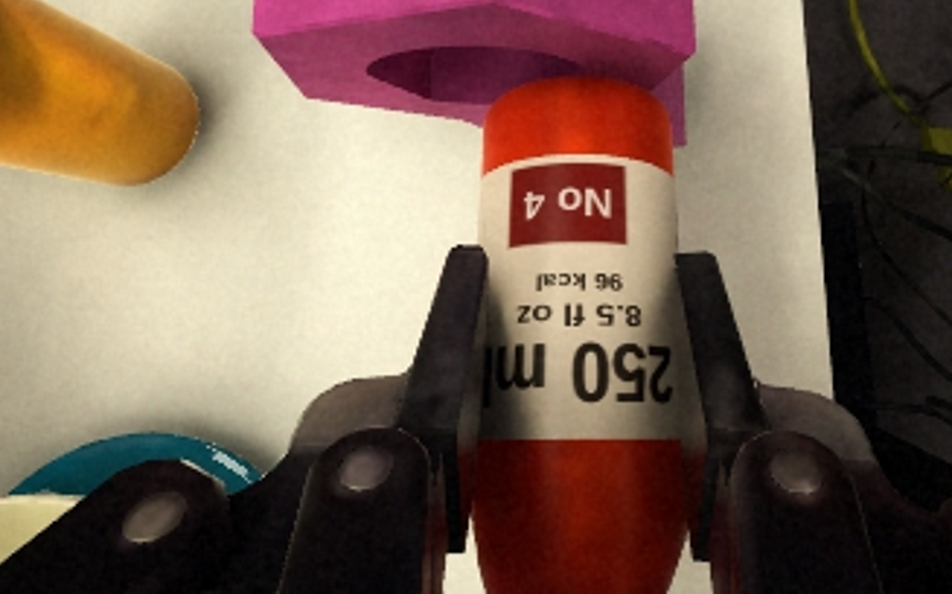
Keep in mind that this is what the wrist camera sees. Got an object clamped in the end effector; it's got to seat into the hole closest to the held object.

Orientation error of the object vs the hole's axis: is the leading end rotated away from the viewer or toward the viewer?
Away
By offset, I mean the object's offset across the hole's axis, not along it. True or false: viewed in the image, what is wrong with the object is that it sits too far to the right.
True
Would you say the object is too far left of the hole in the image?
No
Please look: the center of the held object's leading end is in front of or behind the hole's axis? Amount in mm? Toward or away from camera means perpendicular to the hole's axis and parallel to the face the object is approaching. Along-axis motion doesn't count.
Behind, 5 mm
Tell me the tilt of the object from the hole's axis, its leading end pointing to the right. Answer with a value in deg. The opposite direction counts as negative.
1
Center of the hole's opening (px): [479, 79]
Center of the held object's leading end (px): [576, 110]
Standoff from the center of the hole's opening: 4 mm
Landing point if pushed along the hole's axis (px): [576, 87]
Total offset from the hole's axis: 18 mm
